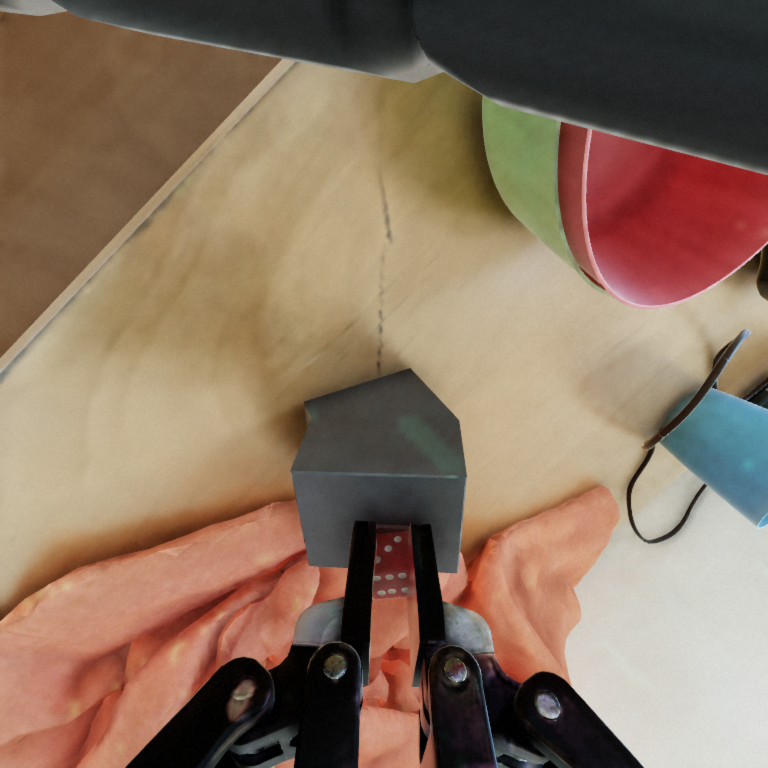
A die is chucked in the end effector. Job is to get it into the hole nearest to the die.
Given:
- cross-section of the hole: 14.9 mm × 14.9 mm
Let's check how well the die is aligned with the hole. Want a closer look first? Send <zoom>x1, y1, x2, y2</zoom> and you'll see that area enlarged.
<zoom>340, 510, 470, 640</zoom>
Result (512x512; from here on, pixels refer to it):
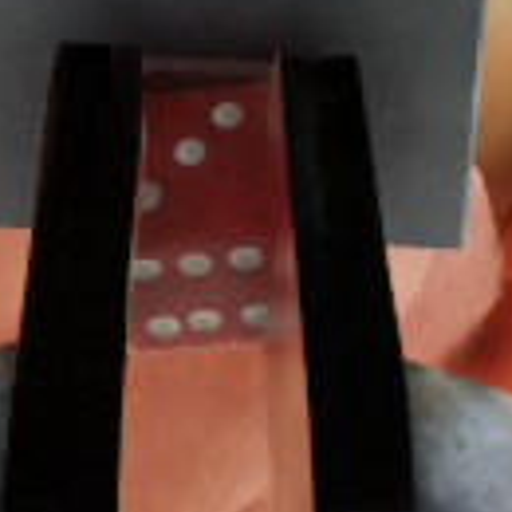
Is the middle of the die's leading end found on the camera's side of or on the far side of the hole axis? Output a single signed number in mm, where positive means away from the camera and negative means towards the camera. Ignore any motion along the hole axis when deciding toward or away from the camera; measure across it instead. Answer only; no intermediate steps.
0.3
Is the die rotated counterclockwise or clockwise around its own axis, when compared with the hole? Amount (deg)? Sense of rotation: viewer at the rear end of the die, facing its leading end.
counterclockwise, 7 degrees
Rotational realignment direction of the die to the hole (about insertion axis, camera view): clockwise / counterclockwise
clockwise
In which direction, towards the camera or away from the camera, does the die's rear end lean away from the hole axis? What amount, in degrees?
towards, 1 degree
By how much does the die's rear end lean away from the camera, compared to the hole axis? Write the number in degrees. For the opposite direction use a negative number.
-1
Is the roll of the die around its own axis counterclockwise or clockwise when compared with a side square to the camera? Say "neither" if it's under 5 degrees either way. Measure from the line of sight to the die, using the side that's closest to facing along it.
counterclockwise
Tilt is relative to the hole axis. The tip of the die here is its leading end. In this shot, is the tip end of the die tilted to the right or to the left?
It's tilted to the left.
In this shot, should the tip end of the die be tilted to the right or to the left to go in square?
It should be tilted to the right.
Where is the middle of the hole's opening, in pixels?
(169, 130)
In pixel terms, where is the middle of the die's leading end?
(199, 144)
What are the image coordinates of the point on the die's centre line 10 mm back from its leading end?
(201, 247)
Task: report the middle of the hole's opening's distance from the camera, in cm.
15.1 cm
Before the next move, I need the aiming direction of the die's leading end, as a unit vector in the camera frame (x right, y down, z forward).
[0.00, -0.49, 0.87]
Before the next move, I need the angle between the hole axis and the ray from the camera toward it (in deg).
52 degrees
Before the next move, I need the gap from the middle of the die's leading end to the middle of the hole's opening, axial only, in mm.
0.9 mm
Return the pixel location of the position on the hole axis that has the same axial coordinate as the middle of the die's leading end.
(169, 139)
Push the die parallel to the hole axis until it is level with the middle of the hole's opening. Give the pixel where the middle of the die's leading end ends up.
(200, 135)
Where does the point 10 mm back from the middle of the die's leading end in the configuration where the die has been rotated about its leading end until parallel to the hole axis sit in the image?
(191, 248)
